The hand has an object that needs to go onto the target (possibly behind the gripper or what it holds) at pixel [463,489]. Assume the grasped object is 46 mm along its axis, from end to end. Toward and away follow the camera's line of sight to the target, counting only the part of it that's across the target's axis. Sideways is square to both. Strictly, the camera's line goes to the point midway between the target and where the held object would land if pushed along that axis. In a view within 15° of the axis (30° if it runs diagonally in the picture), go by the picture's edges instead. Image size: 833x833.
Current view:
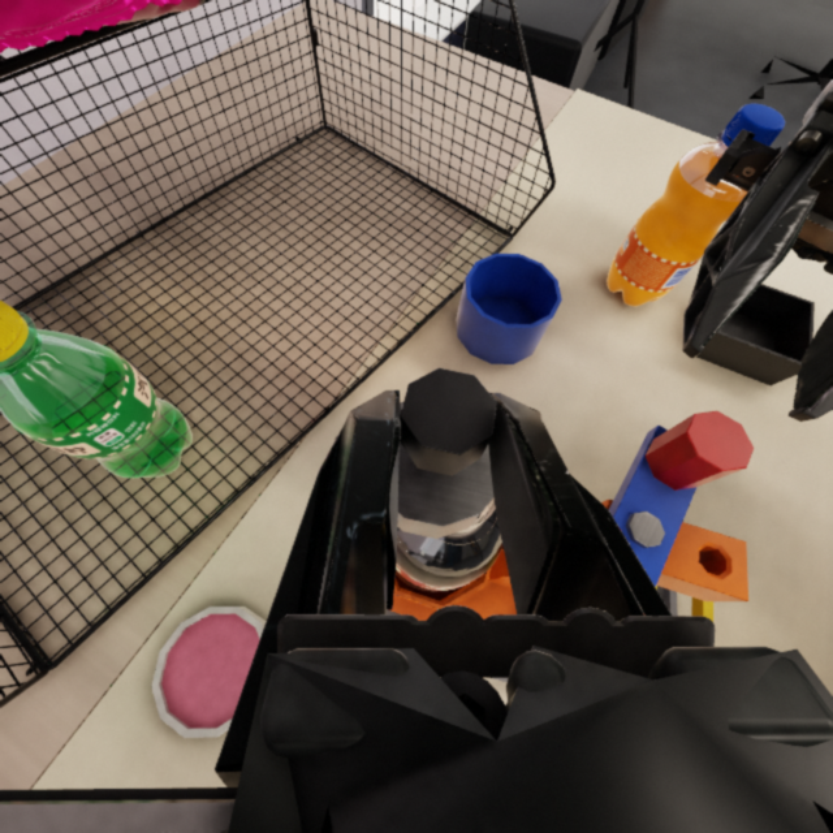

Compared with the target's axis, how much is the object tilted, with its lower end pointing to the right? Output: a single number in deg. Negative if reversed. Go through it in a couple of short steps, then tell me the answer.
Lower end at [431, 475]
30 mm back along its center line: [441, 438]
If it were straight, that would be at [442, 441]
The difference has a component of 2.1 px to the left
At about 3.99 px/mm, that's 2.1 / 3.99 = 0.5 mm
Its tail end leans asin(0.5 / 30) = 1° that way, so its lower end points to the right
Answer: 1

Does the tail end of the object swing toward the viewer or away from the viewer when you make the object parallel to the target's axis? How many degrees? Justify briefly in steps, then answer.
Lower end at [431, 475]
30 mm back along its center line: [441, 438]
If it were straight, that would be at [442, 441]
The difference has a component of 2.7 px away from the viewer
At about 3.69 px/mm, that's 2.7 / 3.69 = 0.7 mm
Its tail end leans asin(0.7 / 30) = 1° that way, so its lower end points toward the viewer
Answer: toward, 1 deg
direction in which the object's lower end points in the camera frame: [-0.05, 0.44, 0.89]
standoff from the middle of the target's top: 11.6 mm
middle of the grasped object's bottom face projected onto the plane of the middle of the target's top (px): [428, 485]
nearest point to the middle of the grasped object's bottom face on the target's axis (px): [469, 480]
